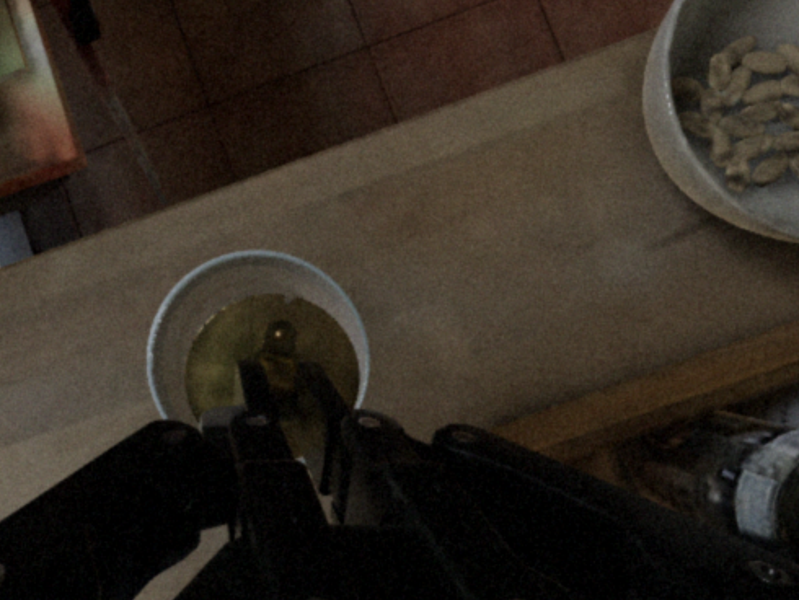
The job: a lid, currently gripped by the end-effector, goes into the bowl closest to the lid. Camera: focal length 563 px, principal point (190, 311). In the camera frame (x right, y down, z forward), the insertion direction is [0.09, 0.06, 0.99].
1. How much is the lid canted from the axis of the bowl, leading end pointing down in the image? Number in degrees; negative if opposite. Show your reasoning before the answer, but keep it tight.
Leading end at (270, 378)
20 mm back along its center line: (274, 396)
If it were straight, that would be at (273, 382)
The difference has a component of 13.6 px down in the image
At about 3.24 px/mm, that's 13.6 / 3.24 = 4.2 mm
Its rear end leans asin(4.2 / 20) = 12° that way, so its leading end points up in the image
Final answer: -12

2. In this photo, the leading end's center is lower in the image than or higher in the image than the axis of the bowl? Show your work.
Leading end at (270, 378), bowl at (257, 361)
Gap along the axis ≈ 27.7 mm
Pushed straight in, it lands at (267, 374)
Its miss has a component of 13.0 px down in the image
Scale that way ≈ 2.54 px/mm
Offset = 13.0 / 2.54 = 5.1 mm
Final answer: lower

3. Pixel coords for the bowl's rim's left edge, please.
(152, 361)

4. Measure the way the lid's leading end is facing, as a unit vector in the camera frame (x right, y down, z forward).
[0.08, -0.15, 0.99]

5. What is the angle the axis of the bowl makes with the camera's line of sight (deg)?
2

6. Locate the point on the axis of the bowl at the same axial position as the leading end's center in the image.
(259, 363)
